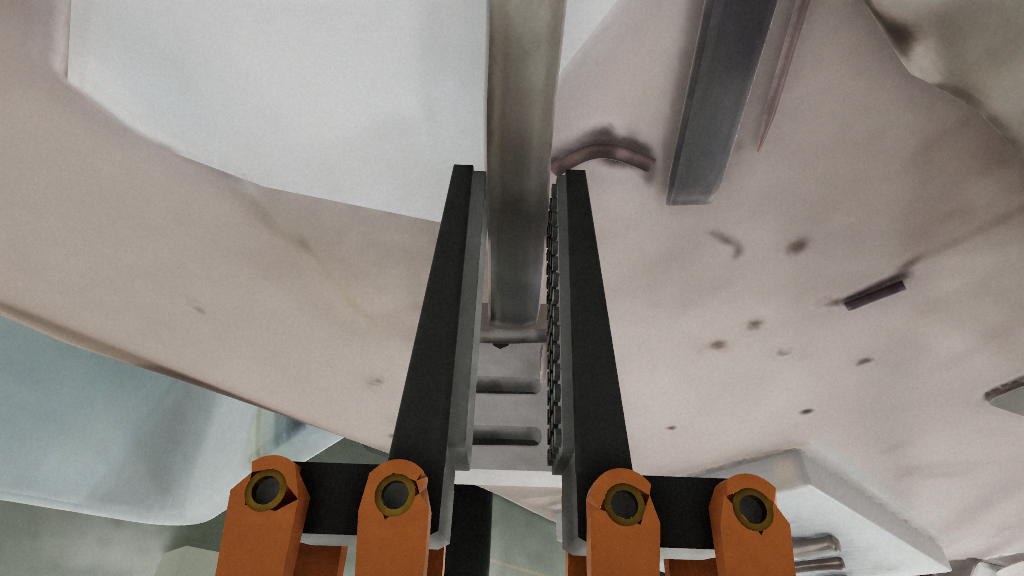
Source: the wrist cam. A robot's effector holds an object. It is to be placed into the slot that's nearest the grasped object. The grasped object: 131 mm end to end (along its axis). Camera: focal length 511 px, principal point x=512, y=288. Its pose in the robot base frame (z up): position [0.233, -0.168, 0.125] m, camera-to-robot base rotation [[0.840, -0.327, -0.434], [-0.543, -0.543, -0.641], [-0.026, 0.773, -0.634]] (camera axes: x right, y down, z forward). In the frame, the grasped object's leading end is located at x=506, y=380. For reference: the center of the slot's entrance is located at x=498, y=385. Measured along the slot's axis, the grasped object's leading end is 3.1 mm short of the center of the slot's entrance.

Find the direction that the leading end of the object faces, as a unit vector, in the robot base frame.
[-0.56, -0.82, 0.12]
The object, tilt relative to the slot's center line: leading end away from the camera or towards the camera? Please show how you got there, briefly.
If it were straight, the object would be seen about 29° from end-on
It's seen about 36° from end-on
Its tail end leans 36 - 29 = 7° away from the camera, so its leading end points towards the camera
=> towards
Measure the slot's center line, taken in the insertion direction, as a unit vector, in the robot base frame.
[-0.56, -0.83, 0.00]
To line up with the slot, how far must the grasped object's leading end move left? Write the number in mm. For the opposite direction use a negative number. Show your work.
Leading end at x=506, y=380, slot at x=498, y=385
Gap along the axis ≈ 3.1 mm
Pushed straight in, it lands at x=506, y=385
Its miss has a component of 8.1 px right
Scale that way ≈ 2.83 px/mm
Offset = 8.1 / 2.83 = 2.9 mm
=> 2.9
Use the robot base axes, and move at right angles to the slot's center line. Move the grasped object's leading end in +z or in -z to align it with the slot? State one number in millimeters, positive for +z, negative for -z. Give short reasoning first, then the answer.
Move right ≈ -2.9 mm, along [0.83, -0.56, -0.02]
Move away from the camera ≈ -0.1 mm, along [-0.02, 0.01, -1.00]
z: -2.9 × -0.02 + -0.1 × -1.0 = 0.2 mm
=> 0.2
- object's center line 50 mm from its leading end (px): x=510, y=274
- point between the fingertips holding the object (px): x=517, y=207
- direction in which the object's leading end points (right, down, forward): [-0.03, 0.72, 0.69]
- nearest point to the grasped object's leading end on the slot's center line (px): x=498, y=380
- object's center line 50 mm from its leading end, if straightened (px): x=509, y=291
